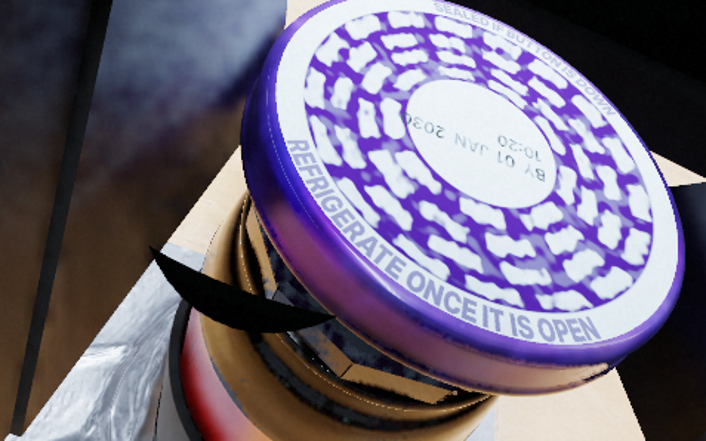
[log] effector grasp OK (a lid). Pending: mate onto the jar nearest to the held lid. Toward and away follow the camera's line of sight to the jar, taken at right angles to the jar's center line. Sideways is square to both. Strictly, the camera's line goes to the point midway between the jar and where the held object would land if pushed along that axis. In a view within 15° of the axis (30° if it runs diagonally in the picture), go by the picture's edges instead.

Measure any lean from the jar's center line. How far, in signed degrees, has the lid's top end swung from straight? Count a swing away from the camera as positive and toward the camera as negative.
+4°
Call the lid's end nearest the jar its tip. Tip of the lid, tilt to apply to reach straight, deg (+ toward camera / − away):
-4°
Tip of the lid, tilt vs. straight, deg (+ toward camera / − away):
4°
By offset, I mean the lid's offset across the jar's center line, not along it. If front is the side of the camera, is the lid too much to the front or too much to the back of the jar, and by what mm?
Too much to the front, 4 mm.
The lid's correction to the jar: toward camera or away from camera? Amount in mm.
Away from camera, 4 mm.
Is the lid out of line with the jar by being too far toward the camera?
Yes
